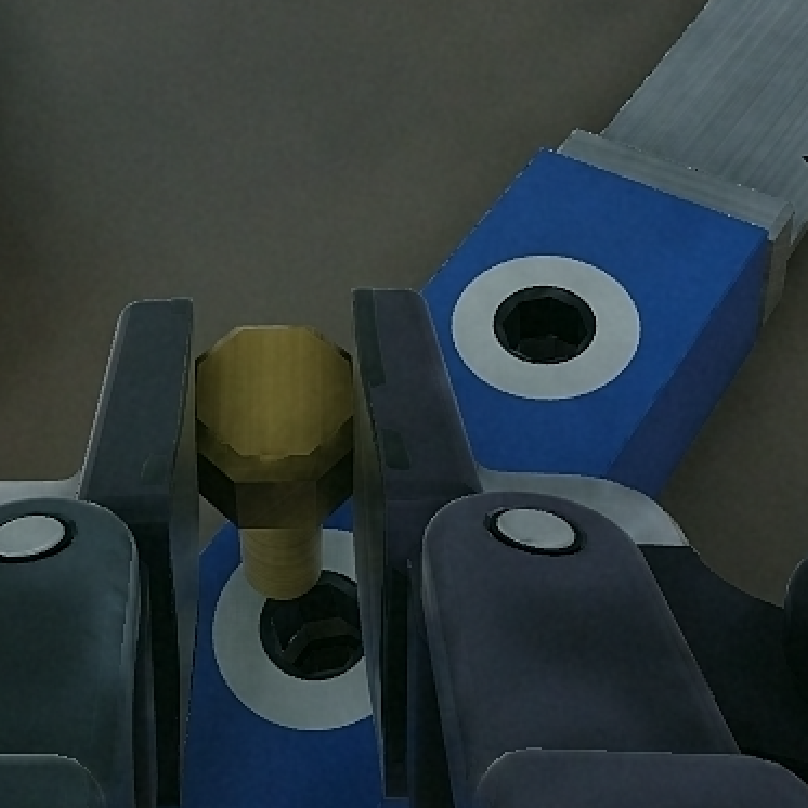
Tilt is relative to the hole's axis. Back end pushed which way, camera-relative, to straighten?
Away from the camera.
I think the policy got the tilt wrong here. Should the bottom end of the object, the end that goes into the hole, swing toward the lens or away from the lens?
toward
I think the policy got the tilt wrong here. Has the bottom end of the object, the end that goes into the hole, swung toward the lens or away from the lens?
away
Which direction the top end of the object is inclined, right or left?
It is inclined to the right.
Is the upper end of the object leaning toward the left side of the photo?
No
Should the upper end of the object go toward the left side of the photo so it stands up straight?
Yes
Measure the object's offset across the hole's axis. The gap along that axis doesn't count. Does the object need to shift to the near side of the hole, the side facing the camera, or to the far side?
near
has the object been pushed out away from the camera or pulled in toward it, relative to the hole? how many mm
pushed out away from the camera, 4.9 mm
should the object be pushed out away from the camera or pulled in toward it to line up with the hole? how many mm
pulled in toward the camera, 4.9 mm
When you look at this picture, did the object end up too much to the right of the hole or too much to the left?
left
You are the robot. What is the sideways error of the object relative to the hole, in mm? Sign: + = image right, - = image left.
-1.7 mm
